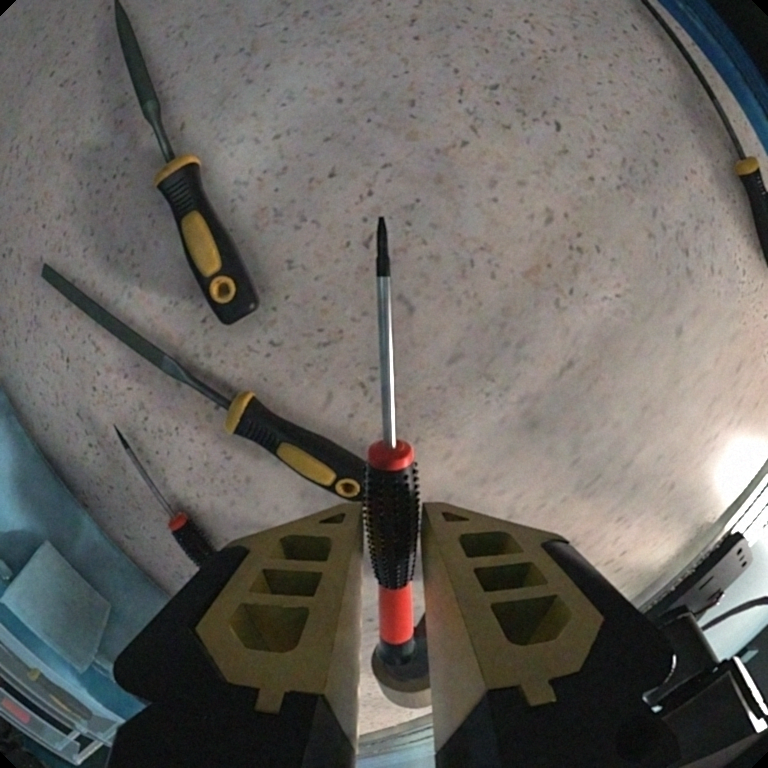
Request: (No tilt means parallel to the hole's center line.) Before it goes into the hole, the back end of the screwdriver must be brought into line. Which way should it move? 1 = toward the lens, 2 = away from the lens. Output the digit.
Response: 2

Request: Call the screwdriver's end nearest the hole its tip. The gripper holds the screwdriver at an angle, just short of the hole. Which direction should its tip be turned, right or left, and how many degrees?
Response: Right, 7 degrees

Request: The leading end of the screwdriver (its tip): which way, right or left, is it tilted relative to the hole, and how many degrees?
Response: Left, 7°

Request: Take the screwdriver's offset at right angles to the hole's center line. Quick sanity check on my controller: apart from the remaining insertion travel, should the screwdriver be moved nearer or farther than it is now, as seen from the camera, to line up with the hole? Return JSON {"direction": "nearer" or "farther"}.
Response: {"direction": "nearer"}

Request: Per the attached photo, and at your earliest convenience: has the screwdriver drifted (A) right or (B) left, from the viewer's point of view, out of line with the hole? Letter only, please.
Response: B
